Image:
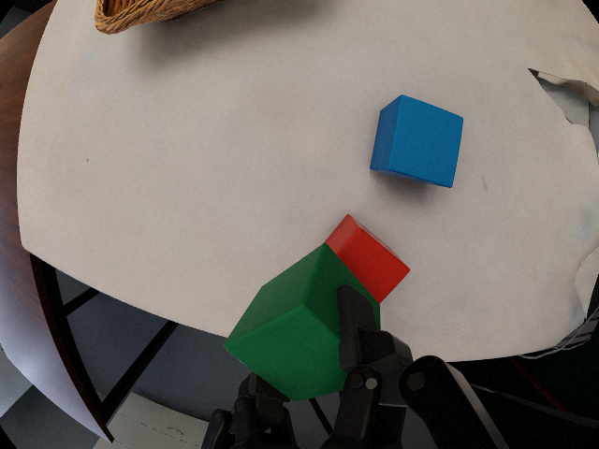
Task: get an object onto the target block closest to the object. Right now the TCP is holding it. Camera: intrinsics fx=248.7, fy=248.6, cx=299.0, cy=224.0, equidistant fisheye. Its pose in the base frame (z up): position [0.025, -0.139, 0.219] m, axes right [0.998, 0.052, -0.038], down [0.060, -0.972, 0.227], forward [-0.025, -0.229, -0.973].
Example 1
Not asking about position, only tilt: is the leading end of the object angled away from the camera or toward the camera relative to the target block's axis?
Toward
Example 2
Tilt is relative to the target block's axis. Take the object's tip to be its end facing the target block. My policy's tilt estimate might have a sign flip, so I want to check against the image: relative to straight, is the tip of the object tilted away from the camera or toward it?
The tip is tilted toward the camera.
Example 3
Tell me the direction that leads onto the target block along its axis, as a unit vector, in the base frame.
[0.00, 0.00, -1.00]
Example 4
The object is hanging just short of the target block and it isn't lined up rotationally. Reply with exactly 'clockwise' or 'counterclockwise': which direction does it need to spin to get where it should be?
counterclockwise
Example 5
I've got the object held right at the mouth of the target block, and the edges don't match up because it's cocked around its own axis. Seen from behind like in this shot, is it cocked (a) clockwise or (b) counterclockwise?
a
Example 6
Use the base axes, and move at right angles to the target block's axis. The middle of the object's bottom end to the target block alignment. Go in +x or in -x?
+x
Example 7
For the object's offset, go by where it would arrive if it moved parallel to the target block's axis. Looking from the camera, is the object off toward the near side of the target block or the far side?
Near side
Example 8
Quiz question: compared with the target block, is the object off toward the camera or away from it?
Toward it
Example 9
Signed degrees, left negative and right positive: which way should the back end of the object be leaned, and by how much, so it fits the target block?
+13.8°
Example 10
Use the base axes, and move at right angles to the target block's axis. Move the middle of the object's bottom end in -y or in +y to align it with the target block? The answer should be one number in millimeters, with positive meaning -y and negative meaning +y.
-1
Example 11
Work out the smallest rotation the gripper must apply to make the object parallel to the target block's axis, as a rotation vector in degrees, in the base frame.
[-9, 12, 0]
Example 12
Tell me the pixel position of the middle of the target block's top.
[362, 278]
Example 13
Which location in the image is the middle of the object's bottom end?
[319, 296]
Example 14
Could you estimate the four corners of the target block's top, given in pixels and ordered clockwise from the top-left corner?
[359, 227], [411, 270], [363, 320], [310, 284]
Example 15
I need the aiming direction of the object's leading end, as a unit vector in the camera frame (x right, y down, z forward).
[0.24, -0.35, 0.90]
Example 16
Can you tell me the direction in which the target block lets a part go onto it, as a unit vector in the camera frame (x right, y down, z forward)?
[0.04, -0.23, 0.97]
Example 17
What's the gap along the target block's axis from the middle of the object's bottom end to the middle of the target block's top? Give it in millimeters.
25 mm
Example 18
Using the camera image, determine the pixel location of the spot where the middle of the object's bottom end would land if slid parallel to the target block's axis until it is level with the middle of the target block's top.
[318, 277]
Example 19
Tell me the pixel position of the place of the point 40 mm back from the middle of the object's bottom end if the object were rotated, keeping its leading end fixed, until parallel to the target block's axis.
[322, 342]
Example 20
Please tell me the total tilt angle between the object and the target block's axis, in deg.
14.5°
